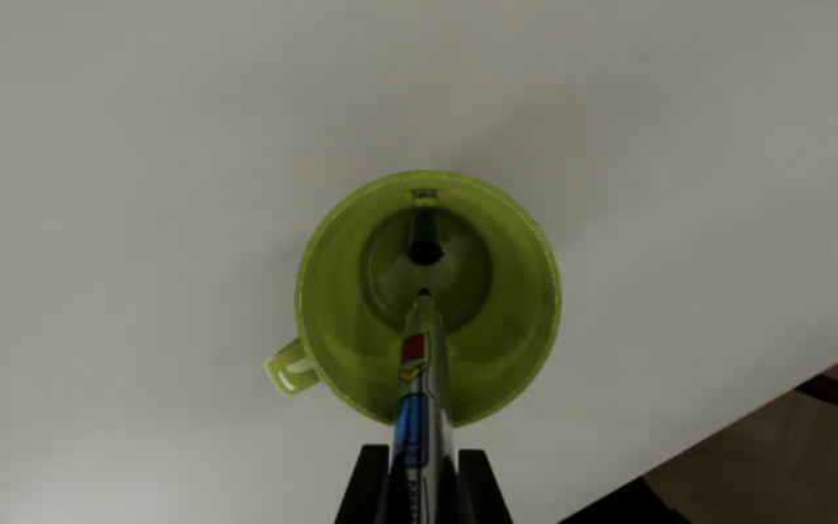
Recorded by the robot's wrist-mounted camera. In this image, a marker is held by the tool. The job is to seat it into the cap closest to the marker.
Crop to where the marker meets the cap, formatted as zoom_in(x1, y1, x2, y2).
zoom_in(350, 220, 490, 360)
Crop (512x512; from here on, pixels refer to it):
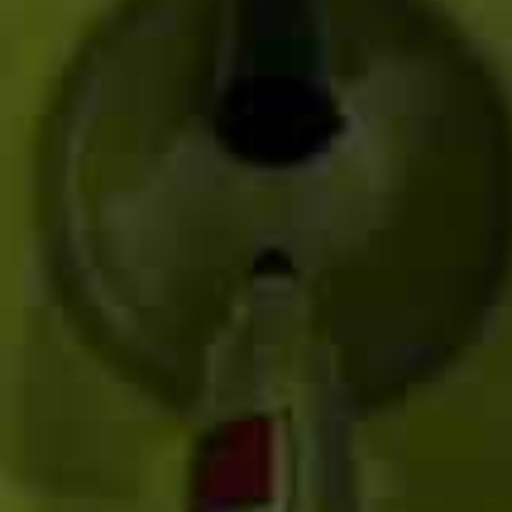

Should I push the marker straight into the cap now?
Yes. It's lined up and straight, so slide it straight in.

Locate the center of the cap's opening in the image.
(274, 120)

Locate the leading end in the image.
(272, 256)

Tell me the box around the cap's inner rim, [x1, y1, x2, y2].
[220, 76, 329, 161]

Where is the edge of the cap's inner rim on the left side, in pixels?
(220, 119)

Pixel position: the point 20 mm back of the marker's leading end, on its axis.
(271, 385)

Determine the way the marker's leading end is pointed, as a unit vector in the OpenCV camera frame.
[0.02, -0.64, 0.77]

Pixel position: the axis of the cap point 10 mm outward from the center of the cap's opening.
(274, 167)

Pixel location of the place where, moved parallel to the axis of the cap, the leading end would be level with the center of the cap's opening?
(273, 131)

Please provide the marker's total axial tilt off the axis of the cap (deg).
0.5
